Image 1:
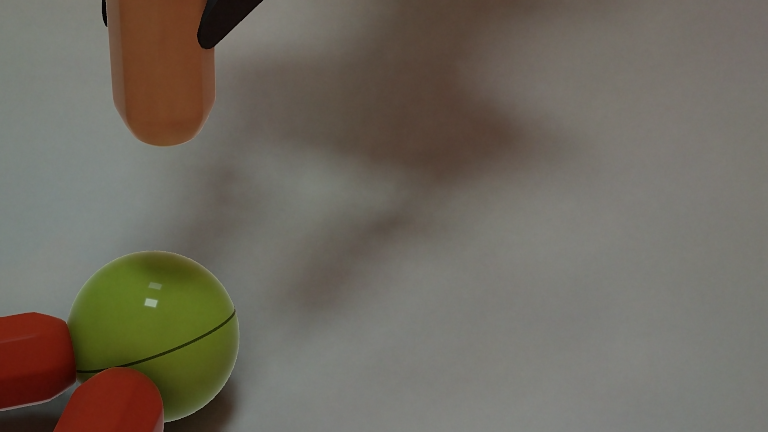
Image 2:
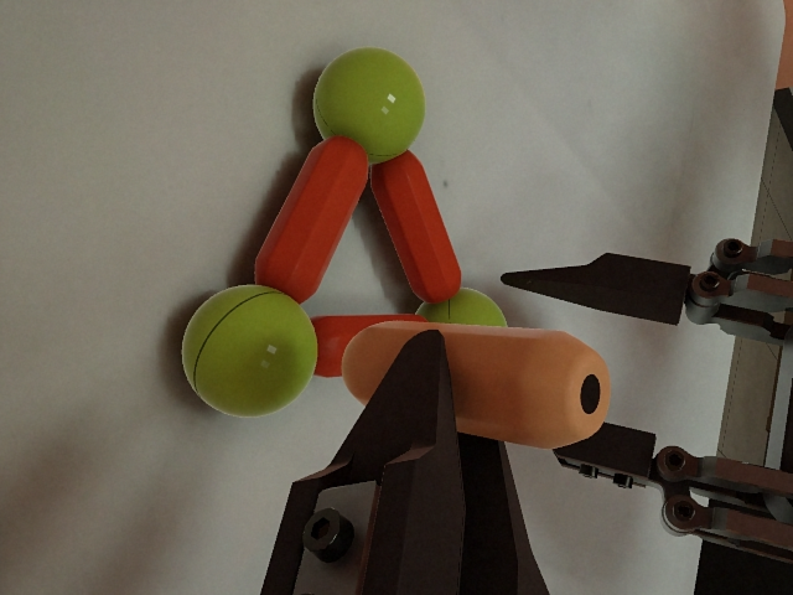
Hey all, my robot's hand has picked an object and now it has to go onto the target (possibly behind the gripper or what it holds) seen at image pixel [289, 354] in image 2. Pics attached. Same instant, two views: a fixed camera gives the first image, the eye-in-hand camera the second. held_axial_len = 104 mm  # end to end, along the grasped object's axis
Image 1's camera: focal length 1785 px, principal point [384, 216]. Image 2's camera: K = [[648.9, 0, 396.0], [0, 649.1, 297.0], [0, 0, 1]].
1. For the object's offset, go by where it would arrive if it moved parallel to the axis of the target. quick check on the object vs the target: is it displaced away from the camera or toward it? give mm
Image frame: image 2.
toward the camera, 4 mm

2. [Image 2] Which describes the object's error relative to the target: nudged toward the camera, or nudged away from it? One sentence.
It's nudged toward the camera.
